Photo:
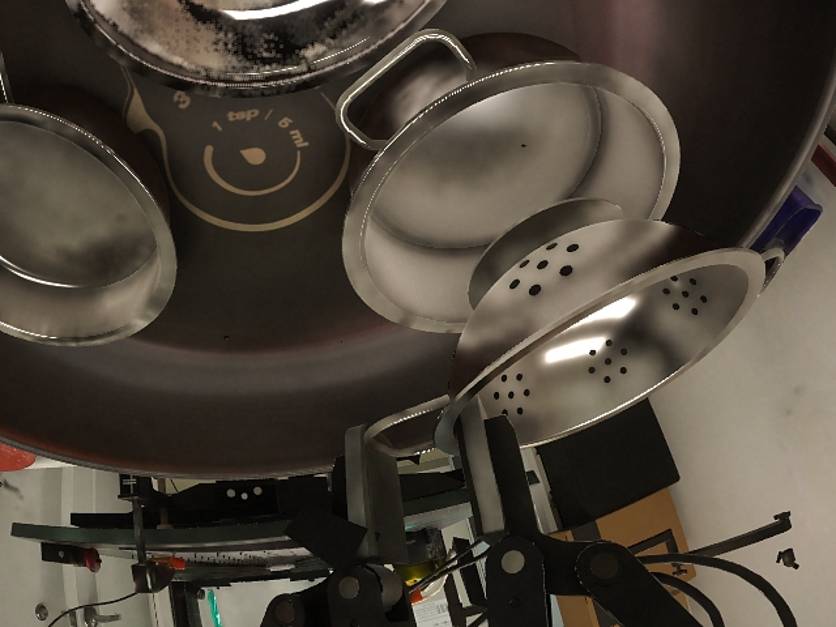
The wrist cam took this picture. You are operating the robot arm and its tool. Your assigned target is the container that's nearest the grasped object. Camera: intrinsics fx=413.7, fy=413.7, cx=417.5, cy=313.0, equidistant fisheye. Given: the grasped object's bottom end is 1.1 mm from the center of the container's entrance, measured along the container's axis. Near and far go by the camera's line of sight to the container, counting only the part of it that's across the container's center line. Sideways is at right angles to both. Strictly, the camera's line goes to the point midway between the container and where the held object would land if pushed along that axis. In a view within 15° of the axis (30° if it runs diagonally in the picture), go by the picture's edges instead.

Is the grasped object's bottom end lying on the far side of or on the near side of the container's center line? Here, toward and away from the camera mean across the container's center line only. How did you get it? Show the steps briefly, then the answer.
Leading end at (552, 267), container at (529, 233)
Gap along the axis ≈ 1.1 mm
Pushed straight in, it lands at (551, 264)
Its miss has a component of 37.6 px to the far side
Scale that way ≈ 1.9 px/mm
Offset = 37.6 / 1.9 = 19.8 mm
=> far side
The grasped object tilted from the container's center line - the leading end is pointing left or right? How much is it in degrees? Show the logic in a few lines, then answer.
Leading end at (552, 267)
30 mm back along its center line: (596, 348)
If it were straight, that would be at (593, 350)
The difference has a component of 4.0 px right
At about 3.55 px/mm, that's 4.0 / 3.55 = 1.1 mm
Its back end leans asin(1.1 / 30) = 2° that way, so its leading end points left
=> 2° left
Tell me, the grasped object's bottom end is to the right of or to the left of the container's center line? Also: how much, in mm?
1.3 mm right
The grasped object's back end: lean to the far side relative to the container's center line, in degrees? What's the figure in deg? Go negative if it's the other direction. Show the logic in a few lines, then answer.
If it were straight, the grasped object would be seen about 59° from end-on
It's seen about 59° from end-on
Its back end leans 59 - 59 = 0°
=> 0
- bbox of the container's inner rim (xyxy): [361, 84, 666, 325]
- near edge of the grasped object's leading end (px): (525, 216)
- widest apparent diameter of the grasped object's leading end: 178 px
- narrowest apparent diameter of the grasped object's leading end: 97 px
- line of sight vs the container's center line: 54°
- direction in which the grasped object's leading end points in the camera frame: [-0.26, -0.80, 0.55]
